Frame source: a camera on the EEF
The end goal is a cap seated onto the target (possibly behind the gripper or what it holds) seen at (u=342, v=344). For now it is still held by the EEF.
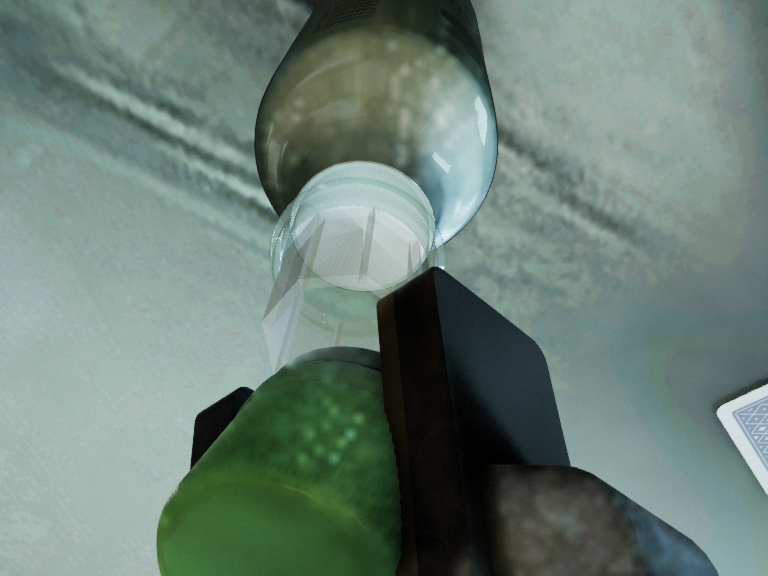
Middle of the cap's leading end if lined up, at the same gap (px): [329, 419]
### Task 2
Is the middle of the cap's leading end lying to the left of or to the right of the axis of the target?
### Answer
Right
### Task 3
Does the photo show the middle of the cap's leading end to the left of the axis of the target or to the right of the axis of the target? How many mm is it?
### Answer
Right, 3.9 mm
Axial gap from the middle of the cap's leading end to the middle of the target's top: 14.8 mm
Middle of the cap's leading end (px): [361, 444]
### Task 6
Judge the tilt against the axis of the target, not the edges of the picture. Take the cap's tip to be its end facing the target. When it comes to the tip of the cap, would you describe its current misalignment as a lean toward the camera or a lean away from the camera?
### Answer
Away
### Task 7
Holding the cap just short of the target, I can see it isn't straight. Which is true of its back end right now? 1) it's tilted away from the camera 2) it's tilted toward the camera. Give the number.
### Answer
2
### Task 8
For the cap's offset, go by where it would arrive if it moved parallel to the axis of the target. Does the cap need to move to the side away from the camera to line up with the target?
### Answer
No
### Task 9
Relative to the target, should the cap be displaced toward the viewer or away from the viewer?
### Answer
Toward the viewer
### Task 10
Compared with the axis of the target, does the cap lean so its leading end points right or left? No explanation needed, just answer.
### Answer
Right
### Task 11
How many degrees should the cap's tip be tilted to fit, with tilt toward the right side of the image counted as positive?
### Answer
-15°
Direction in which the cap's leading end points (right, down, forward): [0.30, -0.39, 0.87]
